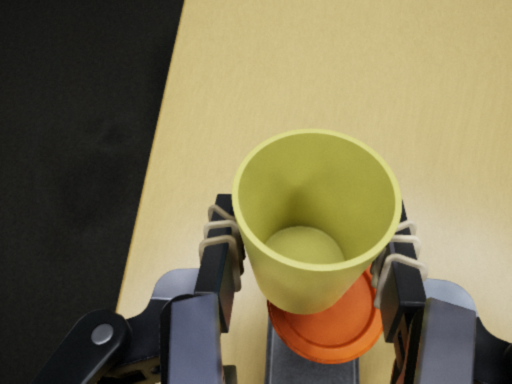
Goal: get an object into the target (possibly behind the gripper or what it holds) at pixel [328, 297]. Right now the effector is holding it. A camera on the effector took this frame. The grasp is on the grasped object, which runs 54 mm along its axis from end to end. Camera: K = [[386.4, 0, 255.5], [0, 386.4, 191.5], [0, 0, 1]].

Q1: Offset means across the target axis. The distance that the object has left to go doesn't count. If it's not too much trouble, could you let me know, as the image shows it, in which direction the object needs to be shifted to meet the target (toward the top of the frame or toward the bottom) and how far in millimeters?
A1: Toward the bottom of the frame, 9.1 mm
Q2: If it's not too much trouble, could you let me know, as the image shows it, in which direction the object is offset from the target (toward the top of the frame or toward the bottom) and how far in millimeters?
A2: Toward the top of the frame, 9.1 mm
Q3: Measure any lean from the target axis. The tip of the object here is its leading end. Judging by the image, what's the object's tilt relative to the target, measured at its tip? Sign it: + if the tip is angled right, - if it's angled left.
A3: -3°
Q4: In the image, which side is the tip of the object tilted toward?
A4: Left
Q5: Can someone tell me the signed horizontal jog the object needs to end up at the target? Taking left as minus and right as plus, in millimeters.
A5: +11.6 mm
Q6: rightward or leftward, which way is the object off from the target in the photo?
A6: leftward
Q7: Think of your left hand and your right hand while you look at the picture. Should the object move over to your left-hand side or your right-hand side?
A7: It should move over to the right-hand side.
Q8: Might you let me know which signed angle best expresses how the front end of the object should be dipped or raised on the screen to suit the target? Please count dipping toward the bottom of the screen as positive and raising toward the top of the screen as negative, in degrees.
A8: -12°
